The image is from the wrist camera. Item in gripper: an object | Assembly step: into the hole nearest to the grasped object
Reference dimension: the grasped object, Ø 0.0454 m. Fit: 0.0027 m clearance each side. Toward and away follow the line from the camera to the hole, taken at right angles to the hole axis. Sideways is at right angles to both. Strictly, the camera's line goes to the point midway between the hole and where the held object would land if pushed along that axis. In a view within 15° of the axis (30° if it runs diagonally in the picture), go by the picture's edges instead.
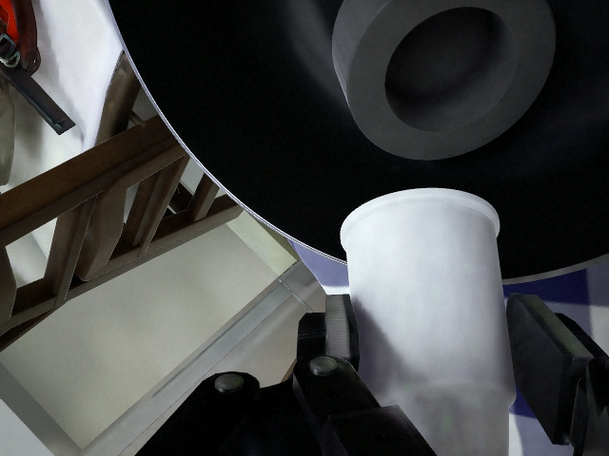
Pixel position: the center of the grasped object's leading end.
(418, 229)
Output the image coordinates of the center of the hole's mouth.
(451, 74)
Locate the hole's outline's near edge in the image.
(426, 19)
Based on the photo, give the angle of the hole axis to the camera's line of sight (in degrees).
35.3°
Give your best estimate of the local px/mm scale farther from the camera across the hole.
2.2
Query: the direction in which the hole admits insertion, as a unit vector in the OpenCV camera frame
[-0.14, -0.67, 0.73]
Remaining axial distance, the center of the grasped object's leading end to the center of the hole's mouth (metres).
0.0707 m
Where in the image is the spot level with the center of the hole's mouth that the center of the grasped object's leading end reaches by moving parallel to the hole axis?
(365, 104)
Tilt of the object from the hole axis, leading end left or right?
Right
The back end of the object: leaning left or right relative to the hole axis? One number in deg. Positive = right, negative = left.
-15.8
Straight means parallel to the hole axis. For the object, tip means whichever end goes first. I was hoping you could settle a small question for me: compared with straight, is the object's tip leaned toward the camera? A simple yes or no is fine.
Yes
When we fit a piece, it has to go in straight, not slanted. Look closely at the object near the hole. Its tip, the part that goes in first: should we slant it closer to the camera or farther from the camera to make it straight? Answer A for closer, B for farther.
B
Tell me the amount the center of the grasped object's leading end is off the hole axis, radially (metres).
0.0335 m
